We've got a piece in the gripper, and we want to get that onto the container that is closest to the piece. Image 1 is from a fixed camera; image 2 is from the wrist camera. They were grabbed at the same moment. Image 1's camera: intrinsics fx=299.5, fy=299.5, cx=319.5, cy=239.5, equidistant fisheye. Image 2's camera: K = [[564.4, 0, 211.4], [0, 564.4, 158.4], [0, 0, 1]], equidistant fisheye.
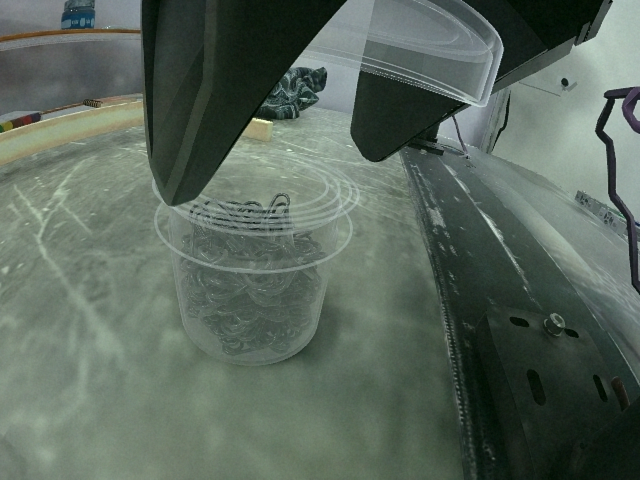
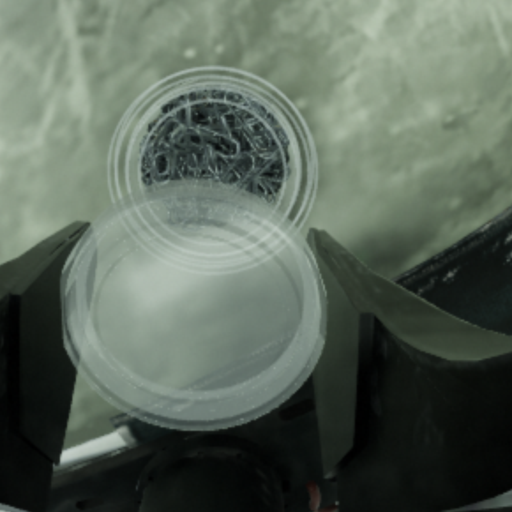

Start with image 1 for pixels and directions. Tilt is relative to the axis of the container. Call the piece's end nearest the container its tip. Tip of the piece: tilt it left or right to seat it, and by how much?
Right by 3°
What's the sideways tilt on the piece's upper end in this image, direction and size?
Right, 3°
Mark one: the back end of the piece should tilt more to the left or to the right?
left
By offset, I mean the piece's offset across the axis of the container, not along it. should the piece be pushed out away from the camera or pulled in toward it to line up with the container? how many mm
pushed out away from the camera, 18.7 mm
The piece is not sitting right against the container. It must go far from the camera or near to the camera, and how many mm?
Far from the camera, by 18.7 mm.
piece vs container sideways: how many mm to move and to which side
15.1 mm, left
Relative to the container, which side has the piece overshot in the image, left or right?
Right
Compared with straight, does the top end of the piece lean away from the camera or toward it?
toward
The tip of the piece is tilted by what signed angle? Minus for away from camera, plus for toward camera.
-3°
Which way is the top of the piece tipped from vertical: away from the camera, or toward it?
toward
